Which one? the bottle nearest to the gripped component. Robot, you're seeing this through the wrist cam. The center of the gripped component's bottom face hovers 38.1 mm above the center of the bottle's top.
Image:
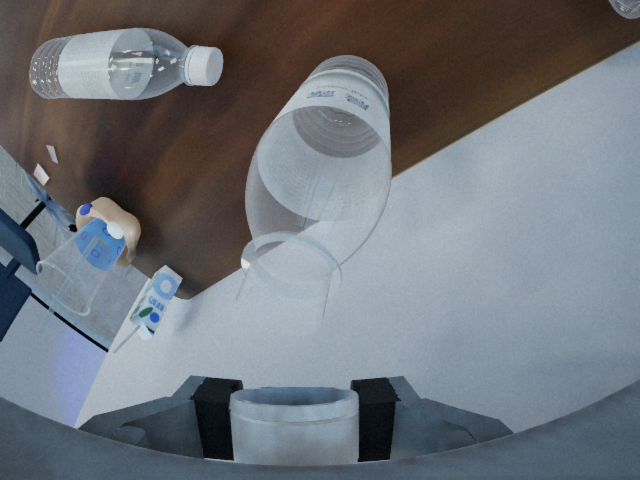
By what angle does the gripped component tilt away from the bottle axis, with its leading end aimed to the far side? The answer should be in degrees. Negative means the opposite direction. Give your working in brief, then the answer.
If it were straight, the gripped component would be seen about 74° from end-on
It's seen about 100° from end-on
Its tail end leans 100 - 74 = 26° to the far side, so its leading end points to the near side
So: -26
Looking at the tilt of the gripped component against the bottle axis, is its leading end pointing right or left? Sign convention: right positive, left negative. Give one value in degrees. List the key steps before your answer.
Leading end at [294, 394]
10 mm back along its center line: [295, 432]
If it were straight, that would be at [285, 432]
The difference has a component of 10.9 px right
At about 4.21 px/mm, that's 10.9 / 4.21 = 2.6 mm
Its tail end leans asin(2.6 / 10) = 15° that way, so its leading end points left
So: -15
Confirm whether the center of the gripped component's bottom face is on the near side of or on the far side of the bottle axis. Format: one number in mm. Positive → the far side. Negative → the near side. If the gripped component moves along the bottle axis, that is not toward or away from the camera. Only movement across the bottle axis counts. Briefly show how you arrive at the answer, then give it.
Leading end at [294, 394], bottle at [289, 275]
Gap along the axis ≈ 38.1 mm
Pushed straight on, it lands at [320, 275]
Its miss has a component of 7.9 px to the near side
Scale that way ≈ 1.94 px/mm
Offset = 7.9 / 1.94 = 4.1 mm
So: -4.1
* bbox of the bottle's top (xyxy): [241, 238, 340, 304]
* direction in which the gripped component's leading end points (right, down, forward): [-0.02, -0.95, 0.32]
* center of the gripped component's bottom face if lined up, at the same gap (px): [256, 389]
